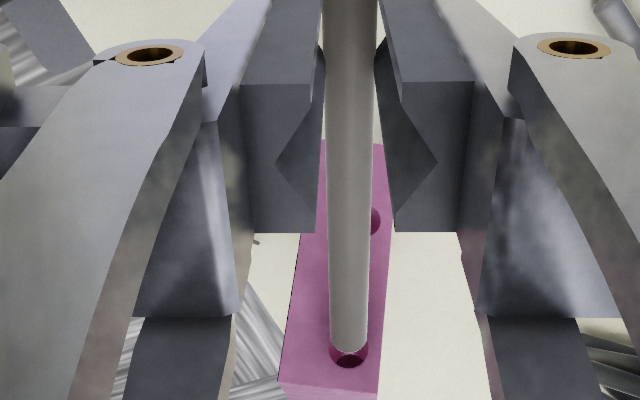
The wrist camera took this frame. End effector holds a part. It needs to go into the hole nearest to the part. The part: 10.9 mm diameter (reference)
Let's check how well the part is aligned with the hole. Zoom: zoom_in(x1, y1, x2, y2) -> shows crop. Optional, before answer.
zoom_in(280, 260, 420, 400)
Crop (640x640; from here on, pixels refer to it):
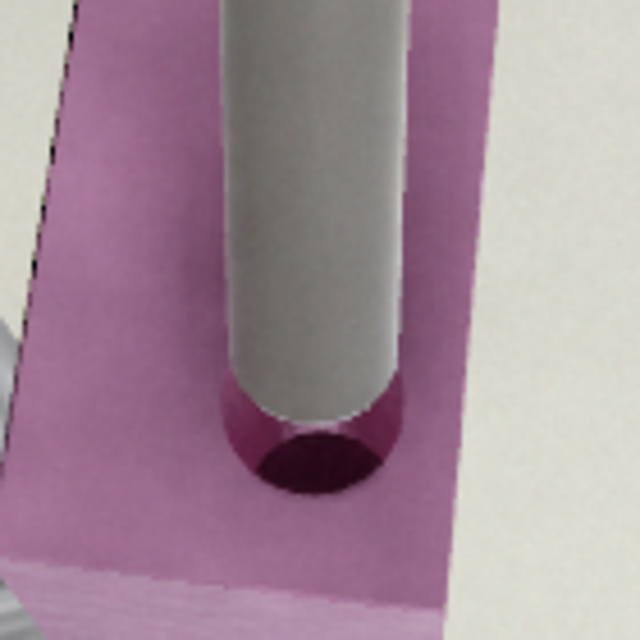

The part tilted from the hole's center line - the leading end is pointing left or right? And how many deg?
Left, 2°

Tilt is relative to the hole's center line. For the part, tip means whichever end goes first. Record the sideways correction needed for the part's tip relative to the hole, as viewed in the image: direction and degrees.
Right, 2°

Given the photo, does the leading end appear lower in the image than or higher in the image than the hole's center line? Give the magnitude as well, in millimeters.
Higher, 1 mm

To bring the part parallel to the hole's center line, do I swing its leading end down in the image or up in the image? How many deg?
Up, 26°

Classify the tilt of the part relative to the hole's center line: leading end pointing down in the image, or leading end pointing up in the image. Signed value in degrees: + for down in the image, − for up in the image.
26

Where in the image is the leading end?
(313, 369)

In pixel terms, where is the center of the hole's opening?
(312, 401)

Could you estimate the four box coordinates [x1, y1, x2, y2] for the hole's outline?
[219, 309, 405, 495]

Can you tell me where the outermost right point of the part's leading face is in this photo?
(396, 369)

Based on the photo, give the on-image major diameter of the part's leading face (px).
166 px

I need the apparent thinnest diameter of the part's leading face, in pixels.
132 px

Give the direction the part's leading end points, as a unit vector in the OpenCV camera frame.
[0.03, 0.80, 0.61]

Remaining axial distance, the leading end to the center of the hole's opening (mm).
Can't tell exactly from nearly end-on: about 0 to 11 mm. A side view would settle it.

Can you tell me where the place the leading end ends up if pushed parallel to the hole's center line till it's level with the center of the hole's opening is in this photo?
(314, 391)

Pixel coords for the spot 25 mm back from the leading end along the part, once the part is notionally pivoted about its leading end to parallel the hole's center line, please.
(304, 267)
